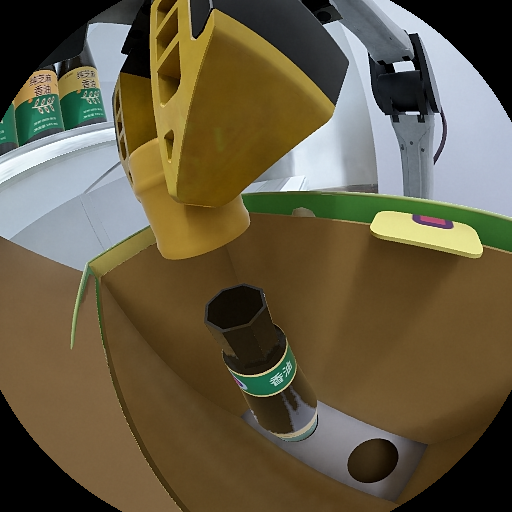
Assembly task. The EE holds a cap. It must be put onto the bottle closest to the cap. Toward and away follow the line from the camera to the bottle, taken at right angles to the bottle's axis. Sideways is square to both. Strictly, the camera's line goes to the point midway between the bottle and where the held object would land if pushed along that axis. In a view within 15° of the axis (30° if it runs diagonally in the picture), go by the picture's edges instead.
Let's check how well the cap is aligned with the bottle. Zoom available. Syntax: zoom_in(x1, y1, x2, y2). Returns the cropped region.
zoom_in(120, 150, 300, 330)
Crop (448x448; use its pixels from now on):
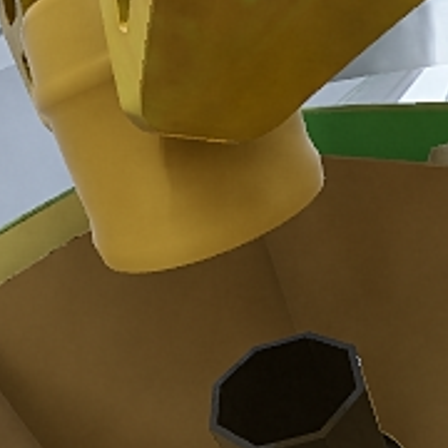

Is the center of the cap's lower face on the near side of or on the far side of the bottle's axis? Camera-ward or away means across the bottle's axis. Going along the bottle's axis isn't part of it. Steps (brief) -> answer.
Leading end at (210, 208), bottle at (283, 386)
Gap along the axis ≈ 31.5 mm
Pushed straight on, it lands at (278, 370)
Its miss has a component of 17.4 px to the far side
Scale that way ≈ 3.75 px/mm
Offset = 17.4 / 3.75 = 4.6 mm
=> Far side

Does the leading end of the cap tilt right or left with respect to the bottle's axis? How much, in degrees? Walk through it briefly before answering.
Leading end at (210, 208)
10 mm back along its center line: (186, 143)
If it were straight, that would be at (185, 144)
The difference has a component of 1.2 px right
At about 7.32 px/mm, that's 1.2 / 7.32 = 0.2 mm
Its top leans asin(0.2 / 10) = 1° that way, so its leading end points left
=> Left, 1°
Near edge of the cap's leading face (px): (227, 251)
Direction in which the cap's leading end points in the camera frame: [0.24, 0.85, 0.48]
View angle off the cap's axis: 72°
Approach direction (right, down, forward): [0.25, 0.83, 0.49]
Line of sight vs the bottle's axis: 49°
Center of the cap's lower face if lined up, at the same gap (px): (211, 219)
